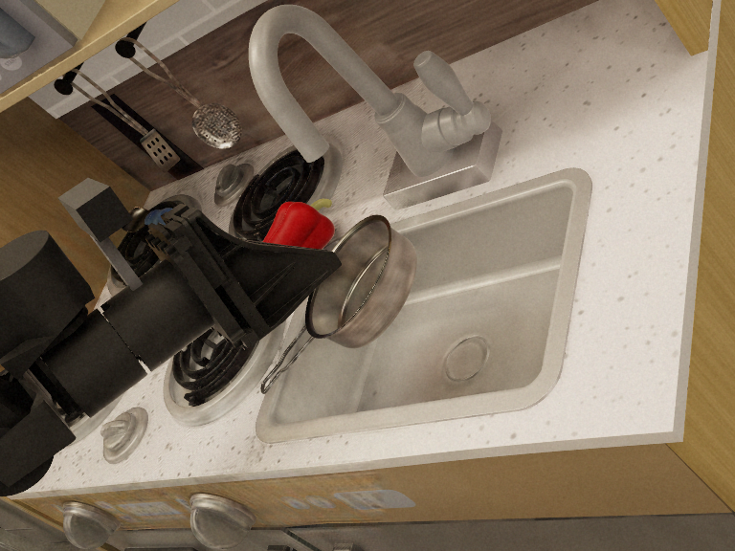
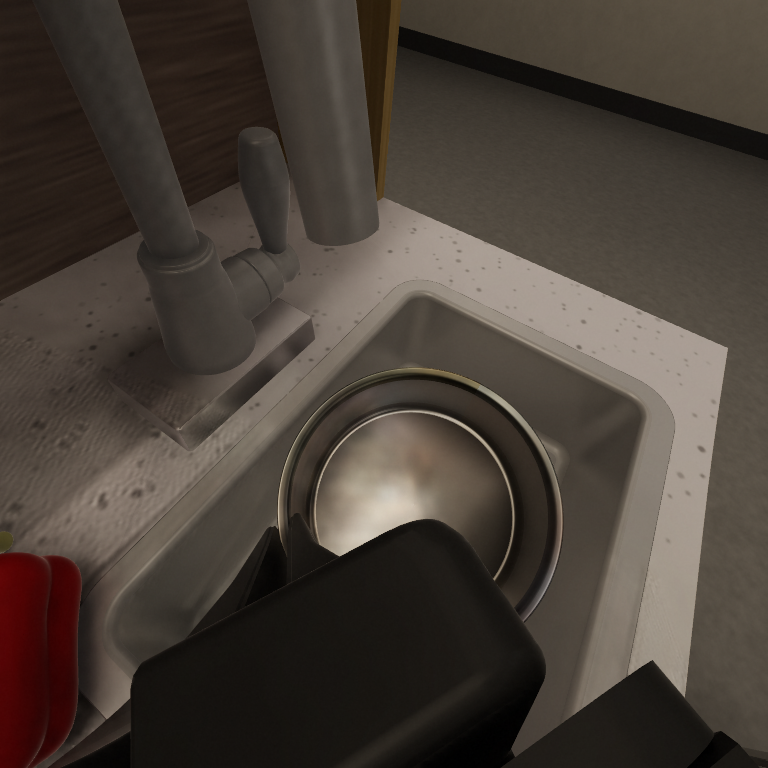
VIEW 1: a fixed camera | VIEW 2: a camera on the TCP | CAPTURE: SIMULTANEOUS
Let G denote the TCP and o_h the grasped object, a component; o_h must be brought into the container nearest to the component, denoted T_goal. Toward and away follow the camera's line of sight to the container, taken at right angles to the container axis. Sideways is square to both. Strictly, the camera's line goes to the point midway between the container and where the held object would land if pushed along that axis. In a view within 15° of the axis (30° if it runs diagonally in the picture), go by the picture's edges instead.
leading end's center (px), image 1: [379, 294]
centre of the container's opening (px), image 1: [412, 307]
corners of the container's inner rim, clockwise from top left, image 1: [323, 254], [576, 176], [540, 385], [264, 426]
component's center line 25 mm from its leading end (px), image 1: [351, 278]
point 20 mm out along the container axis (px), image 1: [395, 292]
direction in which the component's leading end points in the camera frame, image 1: [0.78, 0.47, 0.41]
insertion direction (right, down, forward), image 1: [0.63, 0.55, 0.55]
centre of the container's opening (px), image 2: [436, 488]
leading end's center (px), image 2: [413, 504]
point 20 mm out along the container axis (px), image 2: [446, 471]
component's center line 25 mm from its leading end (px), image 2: [418, 495]
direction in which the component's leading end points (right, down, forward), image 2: [0.00, 0.41, 0.91]
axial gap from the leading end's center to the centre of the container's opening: 0.017 m
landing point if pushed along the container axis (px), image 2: [407, 516]
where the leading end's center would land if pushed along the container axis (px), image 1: [393, 307]
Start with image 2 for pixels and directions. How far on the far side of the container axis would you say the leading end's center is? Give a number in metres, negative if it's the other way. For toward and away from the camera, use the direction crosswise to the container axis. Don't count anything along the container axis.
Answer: -0.019
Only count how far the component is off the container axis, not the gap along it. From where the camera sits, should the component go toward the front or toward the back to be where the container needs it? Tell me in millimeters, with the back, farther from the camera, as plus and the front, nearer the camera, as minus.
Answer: +19 mm
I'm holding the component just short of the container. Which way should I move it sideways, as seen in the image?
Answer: Right.
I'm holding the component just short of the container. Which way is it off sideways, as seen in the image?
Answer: Left.
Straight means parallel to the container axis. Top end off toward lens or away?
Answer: toward
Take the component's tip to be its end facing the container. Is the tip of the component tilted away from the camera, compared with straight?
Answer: Yes
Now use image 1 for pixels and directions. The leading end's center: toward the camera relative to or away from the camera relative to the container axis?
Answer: away
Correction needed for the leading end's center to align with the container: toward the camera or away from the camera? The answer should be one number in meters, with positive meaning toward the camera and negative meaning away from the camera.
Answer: 0.017
